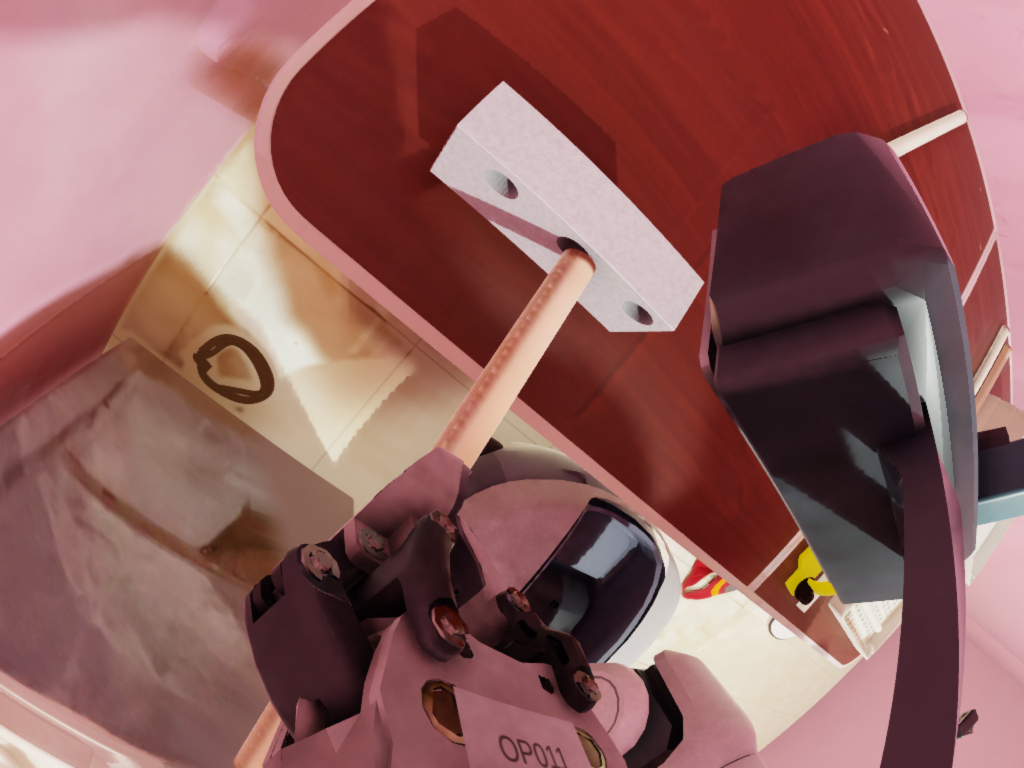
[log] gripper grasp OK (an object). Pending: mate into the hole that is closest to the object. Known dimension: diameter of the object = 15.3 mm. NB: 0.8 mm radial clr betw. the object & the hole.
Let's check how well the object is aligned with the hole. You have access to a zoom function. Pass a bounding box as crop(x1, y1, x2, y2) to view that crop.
crop(510, 220, 670, 380)
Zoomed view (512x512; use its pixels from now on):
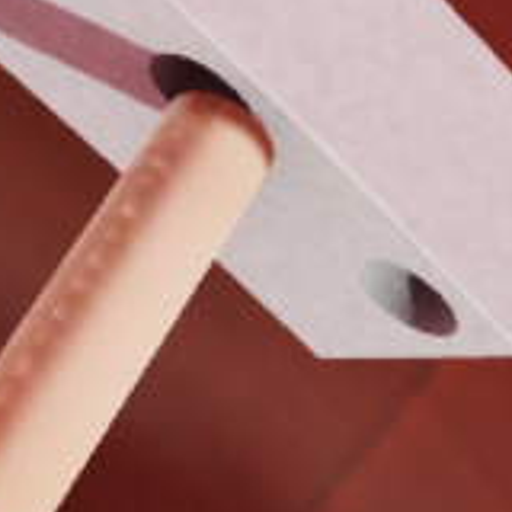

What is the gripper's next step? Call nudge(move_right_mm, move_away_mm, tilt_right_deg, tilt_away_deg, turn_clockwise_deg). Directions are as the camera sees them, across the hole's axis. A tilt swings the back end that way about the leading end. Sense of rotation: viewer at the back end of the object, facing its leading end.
nudge(-4.9, 0.0, -3, 10, 0)

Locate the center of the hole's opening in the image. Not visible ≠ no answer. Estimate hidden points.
(202,97)

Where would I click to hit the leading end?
(221,134)

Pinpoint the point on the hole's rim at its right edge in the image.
(254,136)

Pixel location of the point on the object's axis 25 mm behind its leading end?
(129,274)

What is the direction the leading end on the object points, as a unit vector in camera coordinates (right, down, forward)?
[0.51, -0.80, 0.31]

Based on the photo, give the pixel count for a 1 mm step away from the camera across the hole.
3.2

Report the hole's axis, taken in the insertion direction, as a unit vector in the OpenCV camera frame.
[0.58, -0.80, 0.14]

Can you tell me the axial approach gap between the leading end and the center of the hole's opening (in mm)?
2.6

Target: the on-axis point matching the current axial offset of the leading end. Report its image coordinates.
(191,111)

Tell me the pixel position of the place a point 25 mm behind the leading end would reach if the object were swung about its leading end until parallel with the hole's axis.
(112,279)

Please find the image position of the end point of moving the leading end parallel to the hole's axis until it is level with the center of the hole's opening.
(232,119)

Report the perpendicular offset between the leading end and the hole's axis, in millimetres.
4.9

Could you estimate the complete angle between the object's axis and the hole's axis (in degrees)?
10
